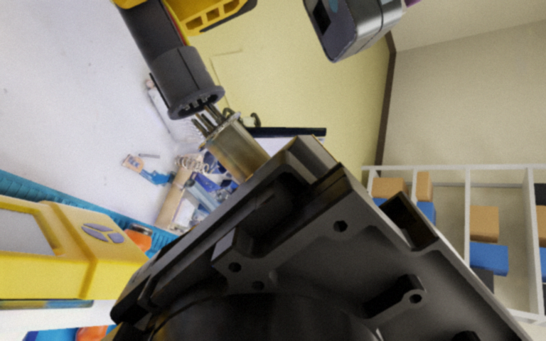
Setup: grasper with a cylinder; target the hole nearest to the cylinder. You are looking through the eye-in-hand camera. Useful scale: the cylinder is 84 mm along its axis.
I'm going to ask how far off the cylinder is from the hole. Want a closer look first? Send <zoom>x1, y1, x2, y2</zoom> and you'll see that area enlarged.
<zoom>100, 70, 260, 230</zoom>
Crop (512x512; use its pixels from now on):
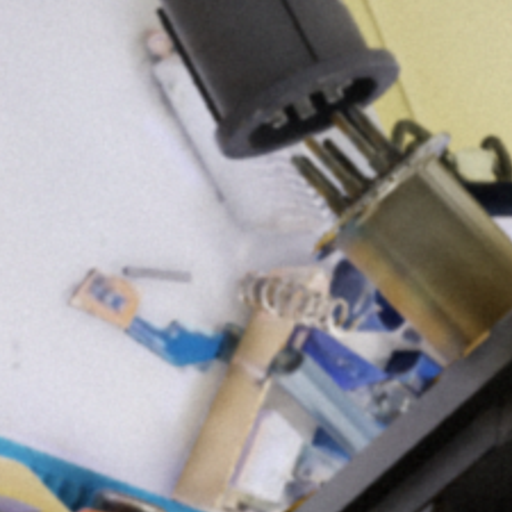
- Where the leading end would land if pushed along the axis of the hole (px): [313, 117]
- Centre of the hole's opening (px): [313, 113]
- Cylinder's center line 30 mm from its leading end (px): [455, 275]
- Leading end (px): [321, 132]
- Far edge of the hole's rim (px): [320, 127]
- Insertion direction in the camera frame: [-0.46, -0.89, -0.07]
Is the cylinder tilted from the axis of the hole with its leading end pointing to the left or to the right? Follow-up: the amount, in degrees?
Left, 16°
